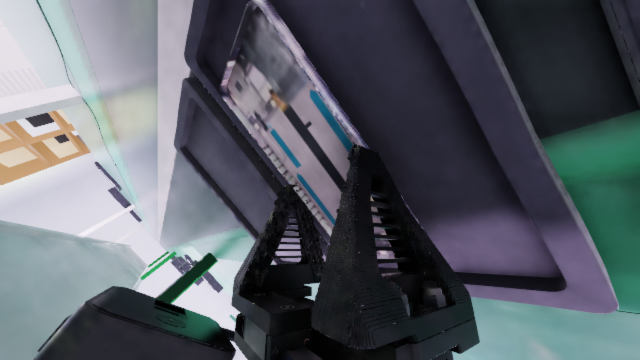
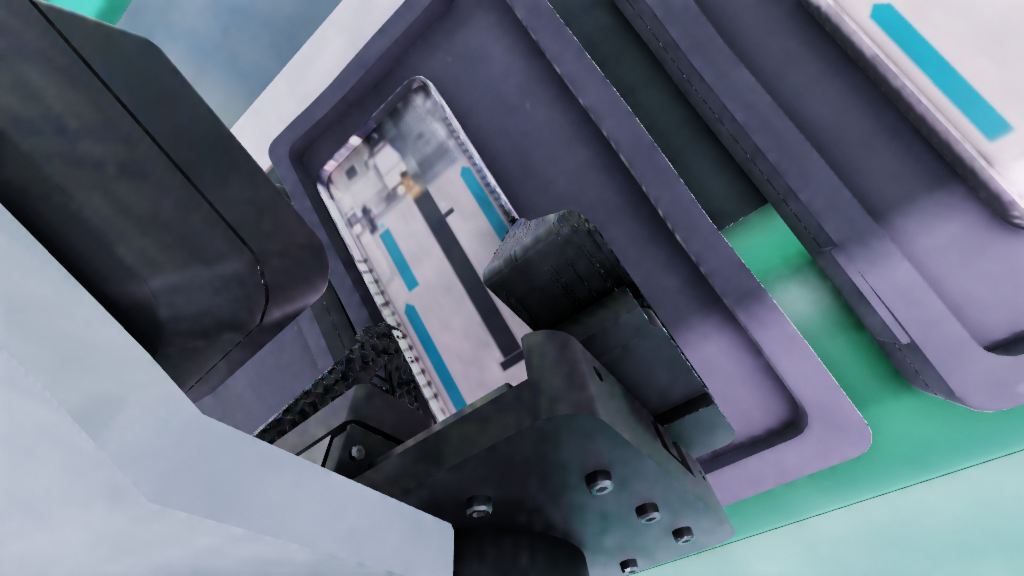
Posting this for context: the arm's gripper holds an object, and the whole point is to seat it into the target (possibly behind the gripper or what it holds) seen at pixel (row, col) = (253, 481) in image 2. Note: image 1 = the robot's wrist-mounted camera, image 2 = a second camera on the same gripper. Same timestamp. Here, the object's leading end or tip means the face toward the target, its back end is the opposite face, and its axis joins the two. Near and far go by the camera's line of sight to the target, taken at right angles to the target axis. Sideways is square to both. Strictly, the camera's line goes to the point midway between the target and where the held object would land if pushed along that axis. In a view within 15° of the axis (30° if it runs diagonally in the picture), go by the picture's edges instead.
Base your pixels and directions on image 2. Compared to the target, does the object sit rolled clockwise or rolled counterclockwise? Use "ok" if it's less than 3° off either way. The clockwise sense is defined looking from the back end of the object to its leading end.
ok
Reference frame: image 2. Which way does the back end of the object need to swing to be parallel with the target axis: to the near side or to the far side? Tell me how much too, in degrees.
1° to the near side
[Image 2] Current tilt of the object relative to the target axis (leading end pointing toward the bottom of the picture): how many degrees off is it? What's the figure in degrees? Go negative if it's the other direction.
0
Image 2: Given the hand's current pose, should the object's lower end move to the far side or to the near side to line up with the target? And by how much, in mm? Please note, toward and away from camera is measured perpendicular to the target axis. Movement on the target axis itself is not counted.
10 mm to the near side
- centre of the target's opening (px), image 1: [336, 148]
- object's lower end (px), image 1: [321, 161]
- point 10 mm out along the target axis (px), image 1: [327, 156]
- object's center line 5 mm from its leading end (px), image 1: [316, 164]
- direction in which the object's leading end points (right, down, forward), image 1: [0.57, -0.55, 0.61]
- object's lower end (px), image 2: [454, 274]
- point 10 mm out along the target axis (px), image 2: [471, 250]
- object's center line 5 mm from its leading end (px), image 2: [449, 274]
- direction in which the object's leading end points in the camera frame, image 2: [0.35, 0.00, 0.94]
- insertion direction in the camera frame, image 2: [0.34, 0.00, 0.94]
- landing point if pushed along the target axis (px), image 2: [457, 275]
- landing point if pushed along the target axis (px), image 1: [323, 159]
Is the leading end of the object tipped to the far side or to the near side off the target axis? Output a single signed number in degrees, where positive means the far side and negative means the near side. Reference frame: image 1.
-1
